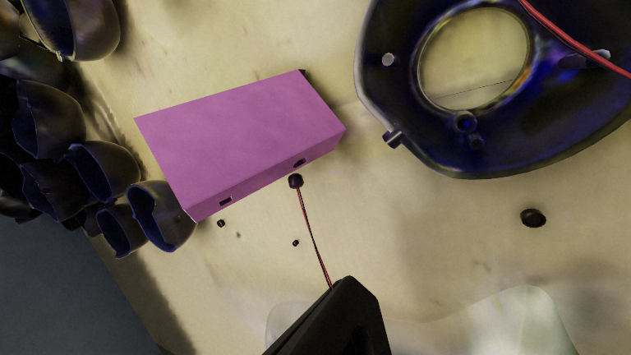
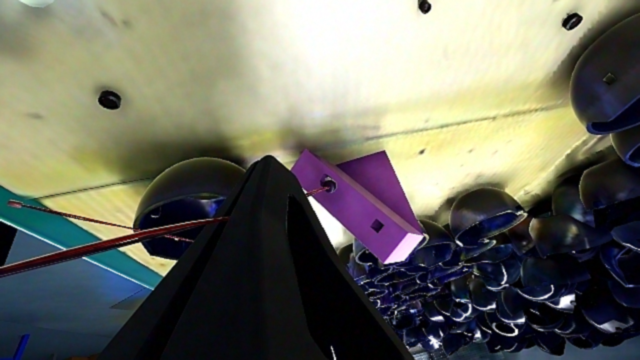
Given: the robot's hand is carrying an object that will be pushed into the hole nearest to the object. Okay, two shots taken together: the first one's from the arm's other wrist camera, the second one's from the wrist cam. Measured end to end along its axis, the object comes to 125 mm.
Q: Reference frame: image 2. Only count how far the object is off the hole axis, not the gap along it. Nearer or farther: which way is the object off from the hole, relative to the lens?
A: Nearer
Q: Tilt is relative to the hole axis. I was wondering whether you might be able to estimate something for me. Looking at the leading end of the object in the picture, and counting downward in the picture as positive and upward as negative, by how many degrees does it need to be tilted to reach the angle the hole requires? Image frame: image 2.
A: +9°
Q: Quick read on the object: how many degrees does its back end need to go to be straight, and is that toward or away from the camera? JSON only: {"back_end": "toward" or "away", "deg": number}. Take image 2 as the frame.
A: {"back_end": "away", "deg": 17}
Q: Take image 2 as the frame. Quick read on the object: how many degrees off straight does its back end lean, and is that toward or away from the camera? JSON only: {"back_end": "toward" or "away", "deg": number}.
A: {"back_end": "toward", "deg": 17}
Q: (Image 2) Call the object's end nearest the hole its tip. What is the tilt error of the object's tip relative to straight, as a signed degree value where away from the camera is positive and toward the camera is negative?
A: +17°
